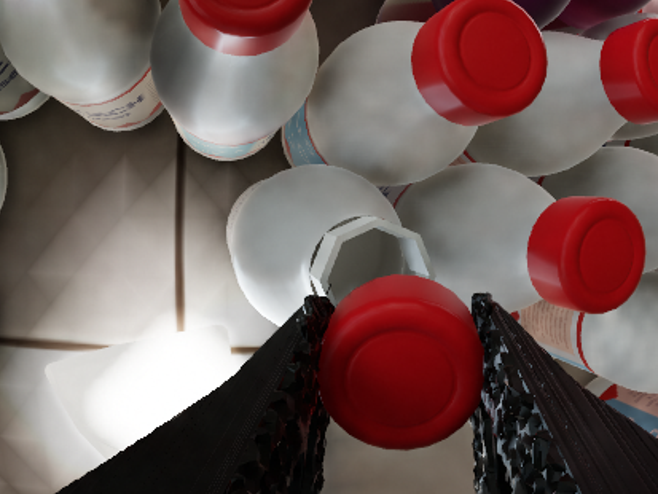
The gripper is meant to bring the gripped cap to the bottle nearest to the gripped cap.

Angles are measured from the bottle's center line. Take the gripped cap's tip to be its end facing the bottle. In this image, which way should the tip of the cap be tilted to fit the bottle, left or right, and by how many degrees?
Left, 19.8 degrees
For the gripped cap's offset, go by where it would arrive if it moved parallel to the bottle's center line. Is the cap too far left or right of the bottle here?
right
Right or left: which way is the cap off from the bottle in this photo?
It's off to the right.
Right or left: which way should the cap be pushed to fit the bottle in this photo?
It should be pushed to the left.
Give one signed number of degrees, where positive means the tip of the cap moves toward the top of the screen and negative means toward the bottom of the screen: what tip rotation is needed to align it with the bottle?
-6.7
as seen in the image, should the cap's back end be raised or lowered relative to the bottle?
it should be raised.
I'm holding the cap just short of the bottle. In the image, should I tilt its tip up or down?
Down
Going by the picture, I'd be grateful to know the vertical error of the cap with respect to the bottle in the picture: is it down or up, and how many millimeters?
Down, 12.4 mm
